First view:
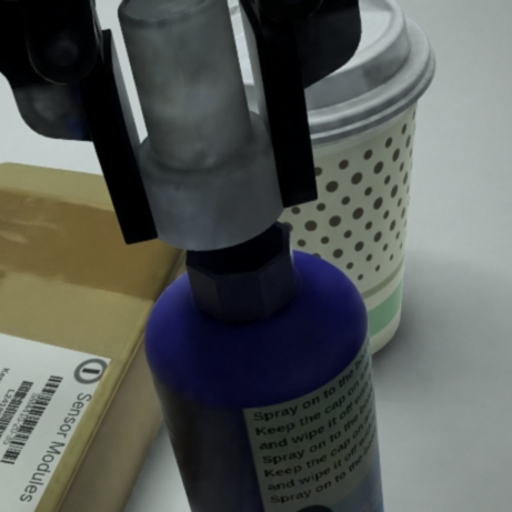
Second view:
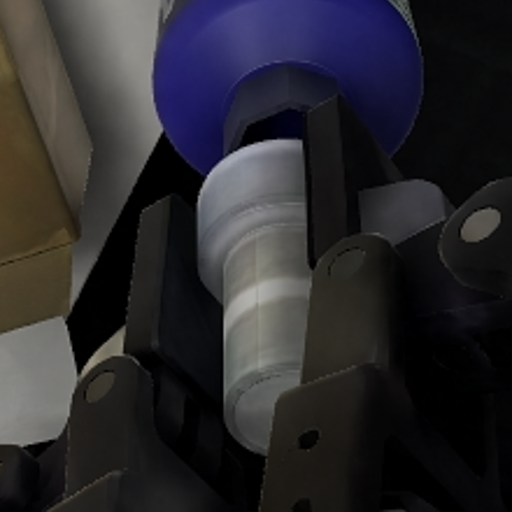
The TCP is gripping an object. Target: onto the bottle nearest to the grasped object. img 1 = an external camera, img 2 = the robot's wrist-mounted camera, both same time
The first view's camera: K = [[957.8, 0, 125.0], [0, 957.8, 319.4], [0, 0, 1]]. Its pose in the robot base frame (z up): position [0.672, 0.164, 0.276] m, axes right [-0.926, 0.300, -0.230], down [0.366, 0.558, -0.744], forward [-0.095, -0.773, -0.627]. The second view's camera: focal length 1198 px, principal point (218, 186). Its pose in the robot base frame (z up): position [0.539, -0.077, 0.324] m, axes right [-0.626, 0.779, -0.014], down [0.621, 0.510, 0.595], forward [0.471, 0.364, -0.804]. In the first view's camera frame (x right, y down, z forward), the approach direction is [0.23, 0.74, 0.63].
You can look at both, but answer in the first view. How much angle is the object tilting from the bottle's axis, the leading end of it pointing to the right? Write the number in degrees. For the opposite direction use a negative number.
1

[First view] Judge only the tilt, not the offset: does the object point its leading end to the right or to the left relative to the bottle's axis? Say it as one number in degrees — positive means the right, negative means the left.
1

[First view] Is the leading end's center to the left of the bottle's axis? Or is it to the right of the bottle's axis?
Left

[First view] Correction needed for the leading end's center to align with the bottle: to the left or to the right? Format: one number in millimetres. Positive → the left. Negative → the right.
-3
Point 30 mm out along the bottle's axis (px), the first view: (212, 121)
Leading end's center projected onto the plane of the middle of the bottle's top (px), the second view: (282, 169)
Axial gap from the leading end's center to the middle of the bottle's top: 11 mm
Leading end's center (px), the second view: (284, 208)
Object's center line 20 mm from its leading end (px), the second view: (288, 290)
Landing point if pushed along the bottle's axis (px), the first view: (225, 250)
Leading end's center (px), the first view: (217, 207)
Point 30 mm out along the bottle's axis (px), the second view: (299, 272)
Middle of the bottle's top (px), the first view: (237, 245)
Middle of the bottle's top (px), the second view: (291, 158)
